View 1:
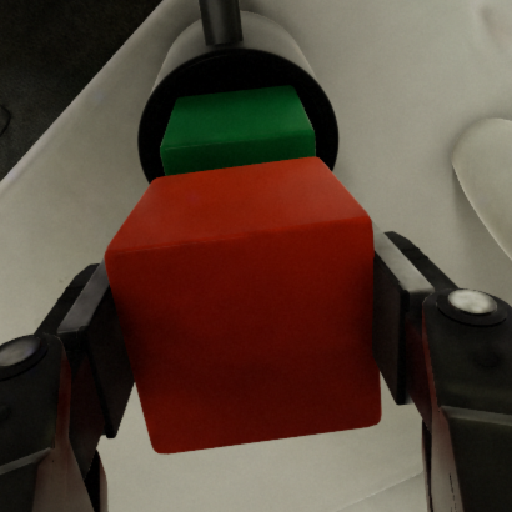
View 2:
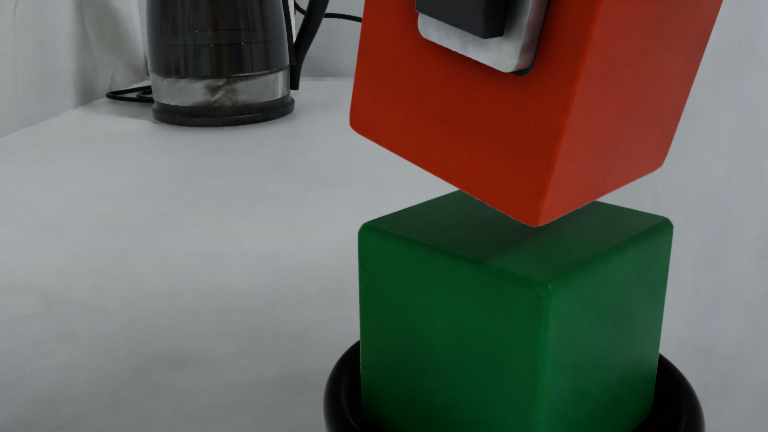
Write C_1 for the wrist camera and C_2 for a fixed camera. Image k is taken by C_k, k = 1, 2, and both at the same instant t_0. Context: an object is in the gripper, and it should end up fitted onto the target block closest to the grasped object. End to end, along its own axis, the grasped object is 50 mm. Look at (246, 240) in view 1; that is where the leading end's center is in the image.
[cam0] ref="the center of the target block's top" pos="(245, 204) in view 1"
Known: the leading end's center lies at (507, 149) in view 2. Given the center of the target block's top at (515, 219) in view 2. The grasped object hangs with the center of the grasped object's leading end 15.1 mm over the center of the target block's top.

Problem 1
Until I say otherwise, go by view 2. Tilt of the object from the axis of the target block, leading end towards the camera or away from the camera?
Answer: away

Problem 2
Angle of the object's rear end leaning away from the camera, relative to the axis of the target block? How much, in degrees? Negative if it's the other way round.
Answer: -9

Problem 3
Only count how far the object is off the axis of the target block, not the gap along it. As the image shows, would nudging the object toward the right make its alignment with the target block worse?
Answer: No

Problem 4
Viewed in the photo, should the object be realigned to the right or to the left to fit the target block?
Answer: Right

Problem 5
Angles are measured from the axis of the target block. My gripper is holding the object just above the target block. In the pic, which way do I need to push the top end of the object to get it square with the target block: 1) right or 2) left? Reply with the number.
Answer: 2

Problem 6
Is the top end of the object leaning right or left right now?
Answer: Right

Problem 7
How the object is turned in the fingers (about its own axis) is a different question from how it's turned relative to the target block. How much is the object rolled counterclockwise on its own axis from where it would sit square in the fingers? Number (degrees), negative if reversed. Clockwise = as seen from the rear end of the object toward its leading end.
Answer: 1

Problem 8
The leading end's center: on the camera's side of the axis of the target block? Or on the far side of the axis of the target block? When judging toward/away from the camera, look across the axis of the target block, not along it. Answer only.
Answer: far side

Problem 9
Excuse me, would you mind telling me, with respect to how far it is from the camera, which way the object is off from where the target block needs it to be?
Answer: Too far from the camera
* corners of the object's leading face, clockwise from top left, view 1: (153, 176), (318, 154), (330, 296), (182, 317)
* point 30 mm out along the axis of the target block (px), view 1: (249, 264)
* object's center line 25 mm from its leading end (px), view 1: (249, 282)
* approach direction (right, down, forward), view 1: [-0.05, -0.50, 0.87]
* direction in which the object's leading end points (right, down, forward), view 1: [-0.04, -0.28, 0.96]
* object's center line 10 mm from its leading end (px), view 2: (517, 105)
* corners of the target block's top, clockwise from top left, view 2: (353, 222), (495, 174), (678, 217), (547, 287)
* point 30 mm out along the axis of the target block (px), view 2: (521, 81)
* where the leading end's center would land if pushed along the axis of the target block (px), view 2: (504, 216)
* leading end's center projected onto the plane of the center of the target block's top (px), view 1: (245, 212)
